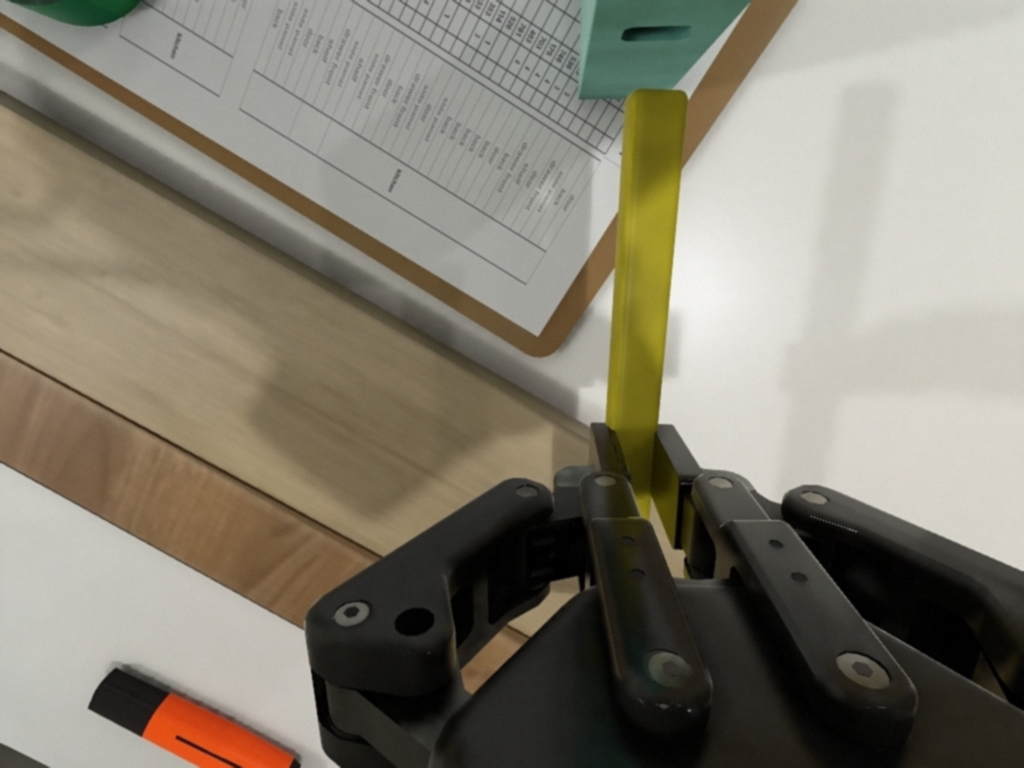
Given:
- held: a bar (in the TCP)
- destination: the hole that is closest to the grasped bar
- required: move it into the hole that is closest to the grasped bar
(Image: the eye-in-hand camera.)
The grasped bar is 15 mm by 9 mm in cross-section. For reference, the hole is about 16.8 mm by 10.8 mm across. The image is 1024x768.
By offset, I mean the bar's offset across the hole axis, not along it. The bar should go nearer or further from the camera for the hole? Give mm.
Nearer, 1.9 mm.

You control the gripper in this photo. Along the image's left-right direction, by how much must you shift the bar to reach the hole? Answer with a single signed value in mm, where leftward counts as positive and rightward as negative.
+1.0 mm

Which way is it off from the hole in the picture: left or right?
Right
